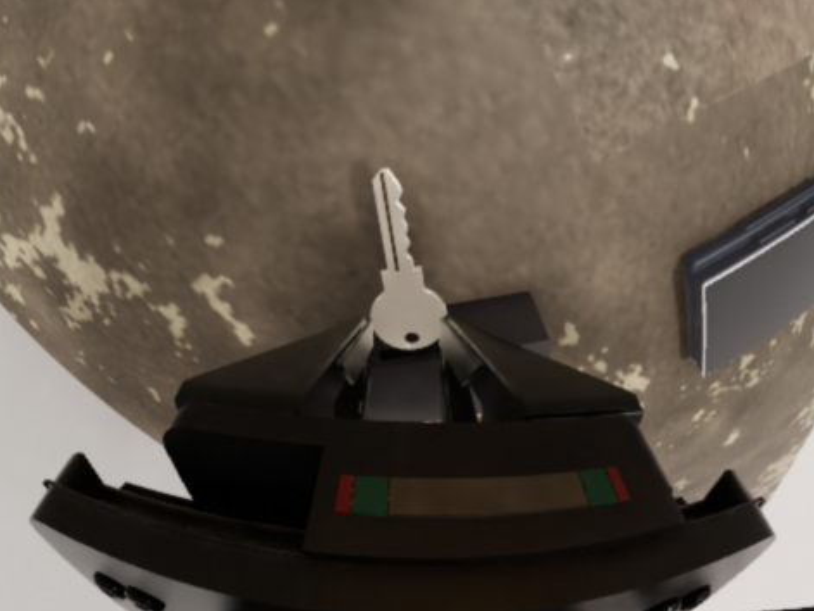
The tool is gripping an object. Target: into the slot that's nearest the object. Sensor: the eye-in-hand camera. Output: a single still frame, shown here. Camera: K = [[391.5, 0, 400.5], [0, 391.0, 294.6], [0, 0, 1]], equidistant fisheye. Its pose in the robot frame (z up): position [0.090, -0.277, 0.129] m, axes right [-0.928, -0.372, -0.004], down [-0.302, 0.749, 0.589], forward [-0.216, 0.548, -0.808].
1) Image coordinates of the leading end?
(414, 348)

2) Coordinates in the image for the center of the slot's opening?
(415, 350)

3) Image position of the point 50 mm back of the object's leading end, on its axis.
(390, 207)

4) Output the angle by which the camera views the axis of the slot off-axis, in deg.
46°

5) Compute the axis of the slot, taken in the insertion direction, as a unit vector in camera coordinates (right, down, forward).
[0.20, 0.79, 0.58]

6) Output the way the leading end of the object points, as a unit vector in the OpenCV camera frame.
[0.15, 0.86, 0.49]

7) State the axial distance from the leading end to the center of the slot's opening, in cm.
0.82 cm

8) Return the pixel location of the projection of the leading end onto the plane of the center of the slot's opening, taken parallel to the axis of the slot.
(418, 364)

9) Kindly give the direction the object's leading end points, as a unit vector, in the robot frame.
[-0.50, 0.86, 0.11]

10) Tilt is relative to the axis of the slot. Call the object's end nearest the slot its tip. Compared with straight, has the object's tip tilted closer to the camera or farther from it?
Closer to the camera.

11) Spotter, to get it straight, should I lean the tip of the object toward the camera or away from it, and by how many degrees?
Away from the camera, 6°

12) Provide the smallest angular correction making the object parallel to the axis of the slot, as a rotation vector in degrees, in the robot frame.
[-5, -3, 3]

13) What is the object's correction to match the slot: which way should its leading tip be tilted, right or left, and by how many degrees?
Right, 4 degrees

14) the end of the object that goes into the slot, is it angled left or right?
left

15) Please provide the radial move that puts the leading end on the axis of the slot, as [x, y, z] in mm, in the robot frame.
[0.7, 0.5, -7.3]

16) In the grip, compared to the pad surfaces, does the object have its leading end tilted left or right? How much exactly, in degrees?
Right, 10°

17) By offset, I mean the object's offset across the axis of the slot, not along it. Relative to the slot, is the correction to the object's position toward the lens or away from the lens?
Away from the lens

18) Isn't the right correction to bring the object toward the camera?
No
